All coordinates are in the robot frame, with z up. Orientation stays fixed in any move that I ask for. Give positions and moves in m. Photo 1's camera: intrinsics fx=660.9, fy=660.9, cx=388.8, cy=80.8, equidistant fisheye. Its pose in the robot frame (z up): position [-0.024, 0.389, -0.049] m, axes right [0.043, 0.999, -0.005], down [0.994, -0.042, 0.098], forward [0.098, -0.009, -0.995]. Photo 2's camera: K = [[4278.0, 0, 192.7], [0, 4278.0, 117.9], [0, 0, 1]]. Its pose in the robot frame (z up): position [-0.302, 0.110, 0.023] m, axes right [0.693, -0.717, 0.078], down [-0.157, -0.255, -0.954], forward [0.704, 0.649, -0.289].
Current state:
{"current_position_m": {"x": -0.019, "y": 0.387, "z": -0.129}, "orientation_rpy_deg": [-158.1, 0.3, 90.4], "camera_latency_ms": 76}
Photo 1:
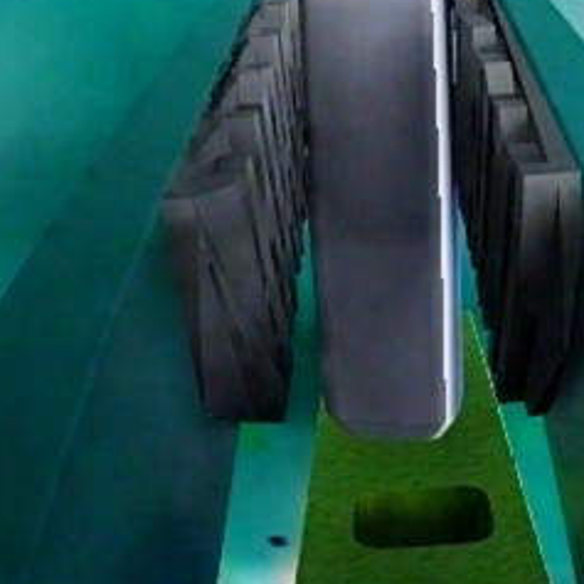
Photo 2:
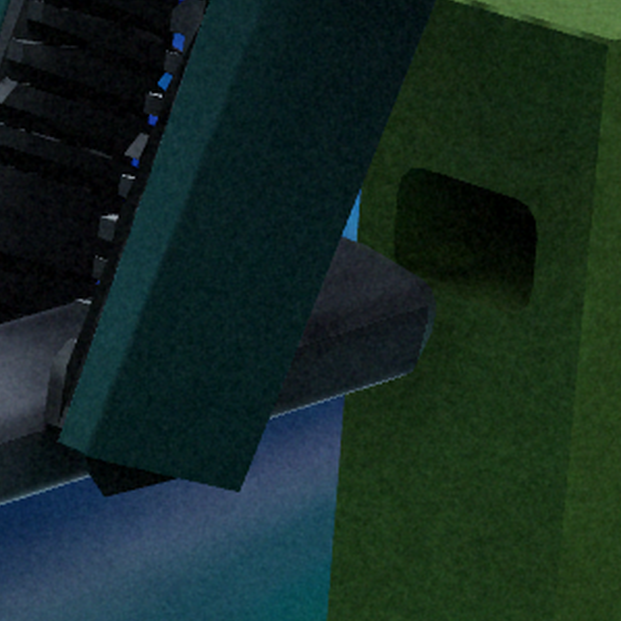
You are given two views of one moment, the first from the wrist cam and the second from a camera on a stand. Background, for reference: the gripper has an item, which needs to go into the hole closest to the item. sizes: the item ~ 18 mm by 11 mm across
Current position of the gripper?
{"x": -0.019, "y": 0.387, "z": -0.129}
